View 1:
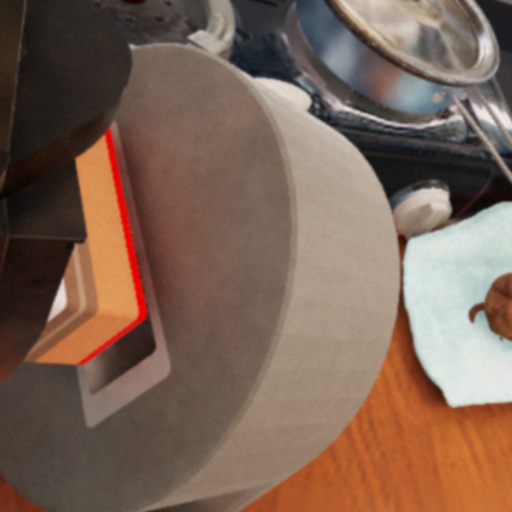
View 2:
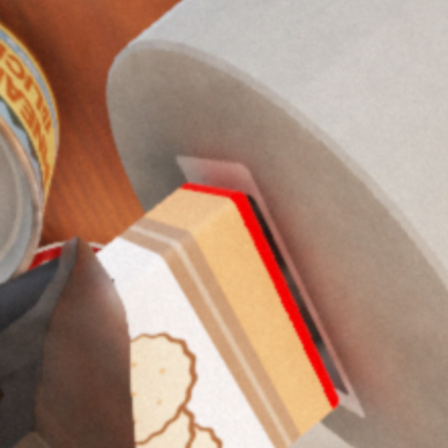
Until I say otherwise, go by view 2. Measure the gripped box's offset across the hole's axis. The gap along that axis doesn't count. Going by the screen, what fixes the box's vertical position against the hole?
Bring it lower
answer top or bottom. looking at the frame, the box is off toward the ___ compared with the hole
top
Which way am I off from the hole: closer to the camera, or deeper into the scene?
Closer to the camera.
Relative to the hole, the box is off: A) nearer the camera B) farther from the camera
A
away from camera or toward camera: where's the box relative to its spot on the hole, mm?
toward camera, 5.8 mm
